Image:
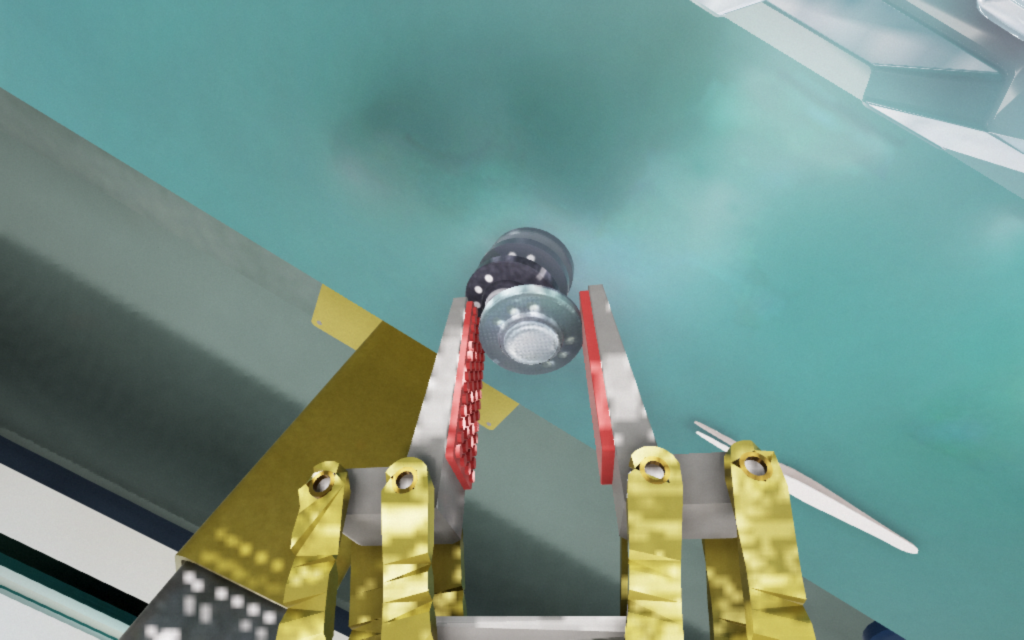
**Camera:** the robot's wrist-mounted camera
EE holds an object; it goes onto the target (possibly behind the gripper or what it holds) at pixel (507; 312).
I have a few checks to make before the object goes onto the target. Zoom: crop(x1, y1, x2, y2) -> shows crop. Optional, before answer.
crop(420, 250, 610, 440)
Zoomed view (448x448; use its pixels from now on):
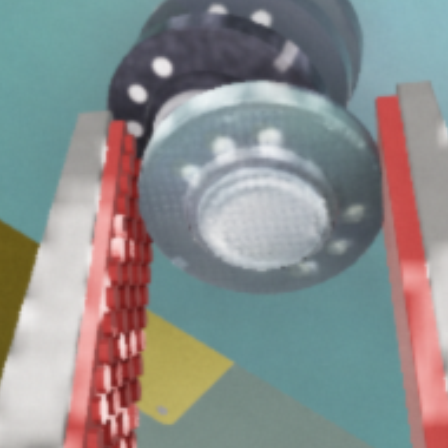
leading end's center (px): (261, 183)
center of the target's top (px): (206, 146)
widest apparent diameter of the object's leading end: 243 px
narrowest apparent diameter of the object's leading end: 192 px
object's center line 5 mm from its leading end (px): (261, 204)
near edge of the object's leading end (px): (304, 85)
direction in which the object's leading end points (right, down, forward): [0.06, -0.59, 0.80]
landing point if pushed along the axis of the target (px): (267, 168)
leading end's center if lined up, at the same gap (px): (199, 161)
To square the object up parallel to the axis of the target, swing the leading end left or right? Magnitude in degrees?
right, 11°
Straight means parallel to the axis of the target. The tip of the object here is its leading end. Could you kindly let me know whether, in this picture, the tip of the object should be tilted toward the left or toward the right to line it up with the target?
The tip should be tilted toward the right.
